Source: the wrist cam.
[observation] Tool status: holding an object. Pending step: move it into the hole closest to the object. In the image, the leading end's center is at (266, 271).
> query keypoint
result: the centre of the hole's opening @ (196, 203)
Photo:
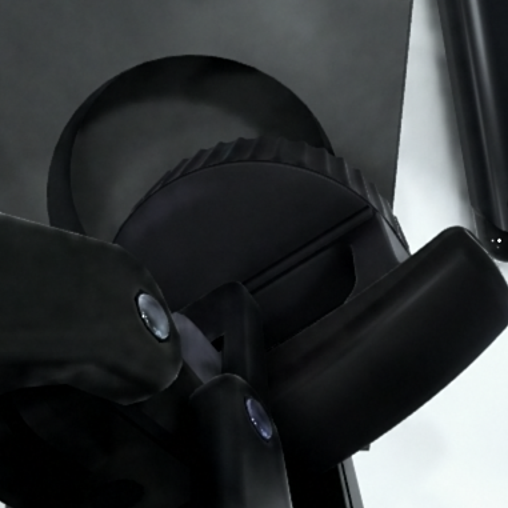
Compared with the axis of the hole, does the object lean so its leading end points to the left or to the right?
right
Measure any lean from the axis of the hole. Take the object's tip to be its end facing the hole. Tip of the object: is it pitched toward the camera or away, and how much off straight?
Toward, 4°
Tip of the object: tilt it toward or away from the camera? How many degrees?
Away, 4°
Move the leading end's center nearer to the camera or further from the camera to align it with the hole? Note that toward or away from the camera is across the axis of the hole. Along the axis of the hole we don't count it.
nearer
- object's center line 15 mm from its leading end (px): (260, 300)
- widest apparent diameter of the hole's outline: 295 px
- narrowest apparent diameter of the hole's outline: 282 px
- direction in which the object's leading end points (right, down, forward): [0.06, -0.31, 0.95]
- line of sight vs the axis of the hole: 16°
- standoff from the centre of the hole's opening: 8.5 mm
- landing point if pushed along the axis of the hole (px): (264, 259)
